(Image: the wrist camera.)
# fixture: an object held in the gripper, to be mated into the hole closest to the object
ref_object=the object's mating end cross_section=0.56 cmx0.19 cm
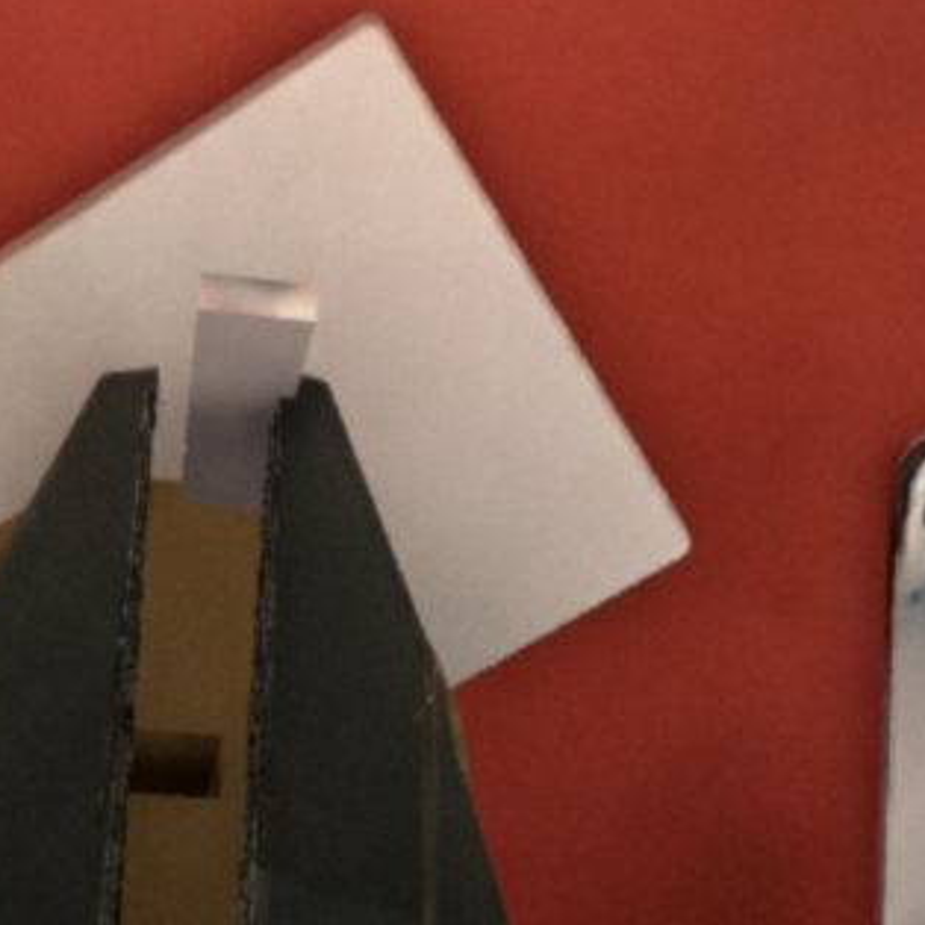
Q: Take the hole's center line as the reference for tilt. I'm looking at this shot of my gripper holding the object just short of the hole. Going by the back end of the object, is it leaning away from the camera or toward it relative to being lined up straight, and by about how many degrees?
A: Toward the camera, 9.4°

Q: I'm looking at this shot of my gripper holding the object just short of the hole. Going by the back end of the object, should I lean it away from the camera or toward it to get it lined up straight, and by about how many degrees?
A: Away from the camera, 9.4°

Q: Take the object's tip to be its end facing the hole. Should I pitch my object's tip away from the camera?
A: No.

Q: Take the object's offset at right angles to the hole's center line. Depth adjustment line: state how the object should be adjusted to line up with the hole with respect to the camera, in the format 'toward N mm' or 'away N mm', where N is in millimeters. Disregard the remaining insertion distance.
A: toward 4.1 mm

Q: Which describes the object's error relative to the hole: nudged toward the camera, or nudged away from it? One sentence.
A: It's nudged away from the camera.

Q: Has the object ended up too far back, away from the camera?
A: Yes
